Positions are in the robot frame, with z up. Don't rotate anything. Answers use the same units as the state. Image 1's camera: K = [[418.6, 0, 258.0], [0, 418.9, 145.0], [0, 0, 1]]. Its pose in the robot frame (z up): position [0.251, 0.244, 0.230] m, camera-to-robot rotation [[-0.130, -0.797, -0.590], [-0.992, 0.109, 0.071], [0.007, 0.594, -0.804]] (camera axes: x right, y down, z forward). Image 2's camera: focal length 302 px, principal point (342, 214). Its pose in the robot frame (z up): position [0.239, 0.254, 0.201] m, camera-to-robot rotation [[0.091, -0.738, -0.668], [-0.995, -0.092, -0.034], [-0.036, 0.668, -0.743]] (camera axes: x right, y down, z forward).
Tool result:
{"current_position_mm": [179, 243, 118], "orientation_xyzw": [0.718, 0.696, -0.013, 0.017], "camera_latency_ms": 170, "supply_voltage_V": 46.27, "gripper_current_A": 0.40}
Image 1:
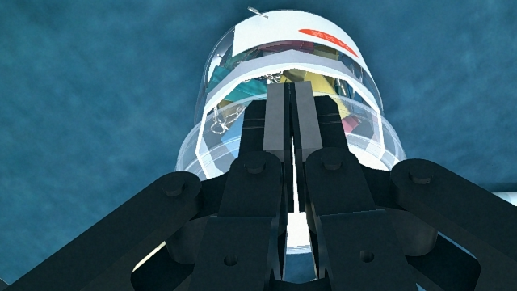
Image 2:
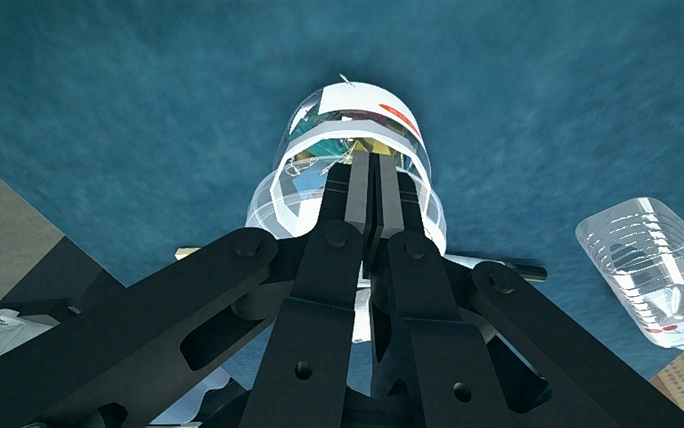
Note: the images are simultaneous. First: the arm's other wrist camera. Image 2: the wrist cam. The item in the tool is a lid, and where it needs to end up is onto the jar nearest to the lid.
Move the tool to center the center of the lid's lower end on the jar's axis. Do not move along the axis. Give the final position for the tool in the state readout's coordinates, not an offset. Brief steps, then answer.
Now at [179, 243, 118]
Move by [-1, -2, 0]
x: 179 - 1 = 178
y: 243 - 2 = 241
z: 118 + 0 = 118
Final answer: [178, 241, 118]

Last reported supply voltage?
46.27 V

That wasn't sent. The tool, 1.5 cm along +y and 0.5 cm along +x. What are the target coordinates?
[184, 258, 118]
